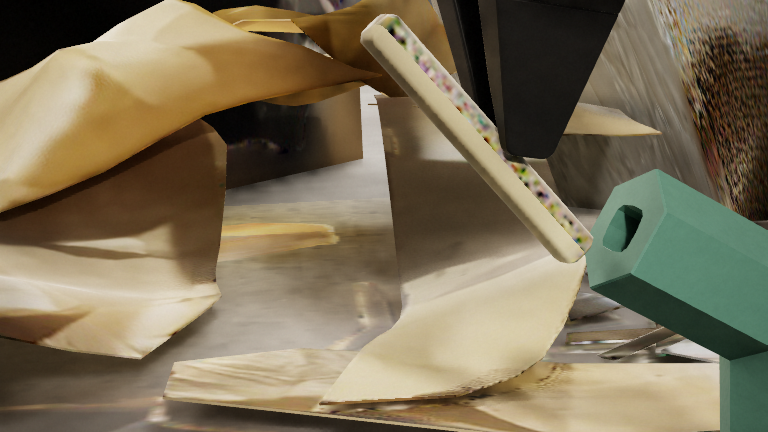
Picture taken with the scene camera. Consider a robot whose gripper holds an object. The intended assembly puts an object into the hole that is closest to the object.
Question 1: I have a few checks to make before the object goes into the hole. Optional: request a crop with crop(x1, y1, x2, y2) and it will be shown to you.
crop(380, 100, 690, 410)
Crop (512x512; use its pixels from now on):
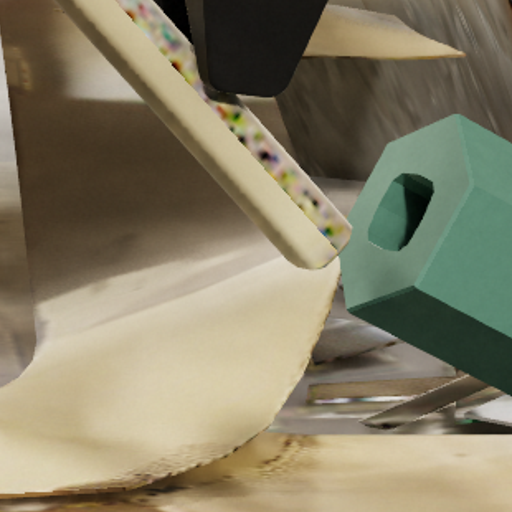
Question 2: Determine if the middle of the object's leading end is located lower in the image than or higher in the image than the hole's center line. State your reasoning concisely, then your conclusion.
Leading end at (325, 250), hole at (400, 211)
Gap along the axis ≈ 5.8 mm
Pushed straight in, it lands at (359, 268)
Its miss has a component of 69.1 px down in the image
Scale that way ≈ 7.29 px/mm
Offset = 69.1 / 7.29 = 9.5 mm
=> Lower
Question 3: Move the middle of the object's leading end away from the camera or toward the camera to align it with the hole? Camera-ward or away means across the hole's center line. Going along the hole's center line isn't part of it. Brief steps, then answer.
Leading end at (325, 250), hole at (400, 211)
Gap along the axis ≈ 5.8 mm
Pushed straight in, it lands at (359, 268)
Its miss has a component of 9.0 px away from the camera
Scale that way ≈ 3.42 px/mm
Offset = 9.0 / 3.42 = 2.6 mm
=> Toward
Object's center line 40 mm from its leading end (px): (141, 43)
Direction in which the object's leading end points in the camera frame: [0.65, 0.69, 0.31]
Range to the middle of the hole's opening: 33.7 cm
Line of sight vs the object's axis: 66 degrees
